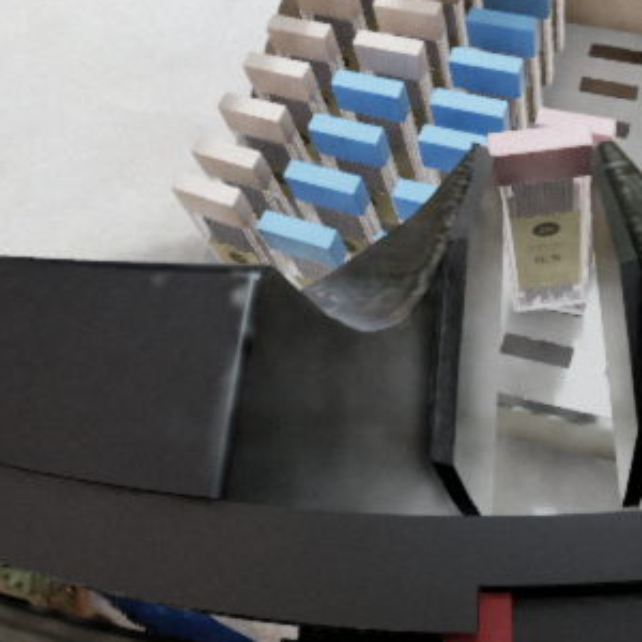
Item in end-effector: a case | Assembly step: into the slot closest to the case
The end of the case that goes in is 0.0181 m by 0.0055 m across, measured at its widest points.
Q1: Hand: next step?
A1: Turn the case 21° clockwise, as seen from its upper end. Then guide it straight in.
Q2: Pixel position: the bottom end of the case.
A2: [549, 299]
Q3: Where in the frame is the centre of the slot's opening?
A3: [551, 300]
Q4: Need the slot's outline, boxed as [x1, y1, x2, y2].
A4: [515, 284, 586, 316]
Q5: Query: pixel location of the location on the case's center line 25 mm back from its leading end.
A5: [546, 257]
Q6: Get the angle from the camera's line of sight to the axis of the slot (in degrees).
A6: 24°
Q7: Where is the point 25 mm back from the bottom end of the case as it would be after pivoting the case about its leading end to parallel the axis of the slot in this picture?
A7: [547, 254]
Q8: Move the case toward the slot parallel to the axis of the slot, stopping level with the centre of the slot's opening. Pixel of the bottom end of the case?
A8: [549, 301]
